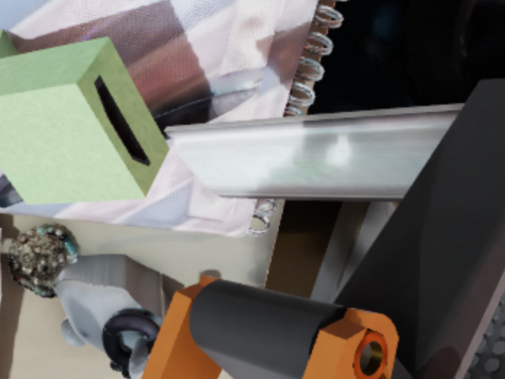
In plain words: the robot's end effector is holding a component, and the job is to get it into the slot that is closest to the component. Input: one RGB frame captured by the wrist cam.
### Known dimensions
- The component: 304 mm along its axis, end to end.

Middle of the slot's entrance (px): [121, 127]
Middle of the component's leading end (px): [193, 165]
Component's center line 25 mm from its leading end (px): [247, 164]
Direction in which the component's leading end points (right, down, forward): [-0.80, 0.04, 0.59]
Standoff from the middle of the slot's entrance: 30.5 mm
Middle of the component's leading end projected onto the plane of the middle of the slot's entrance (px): [115, 171]
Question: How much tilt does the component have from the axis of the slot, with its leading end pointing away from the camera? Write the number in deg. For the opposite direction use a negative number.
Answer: 20
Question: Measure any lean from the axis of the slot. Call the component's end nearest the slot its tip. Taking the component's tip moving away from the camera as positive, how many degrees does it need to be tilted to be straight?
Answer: -20°
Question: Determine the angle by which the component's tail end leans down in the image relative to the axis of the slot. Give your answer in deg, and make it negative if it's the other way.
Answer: 1
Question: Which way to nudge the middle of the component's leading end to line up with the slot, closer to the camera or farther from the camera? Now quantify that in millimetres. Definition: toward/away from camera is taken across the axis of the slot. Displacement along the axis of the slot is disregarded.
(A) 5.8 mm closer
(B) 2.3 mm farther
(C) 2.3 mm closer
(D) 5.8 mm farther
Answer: D
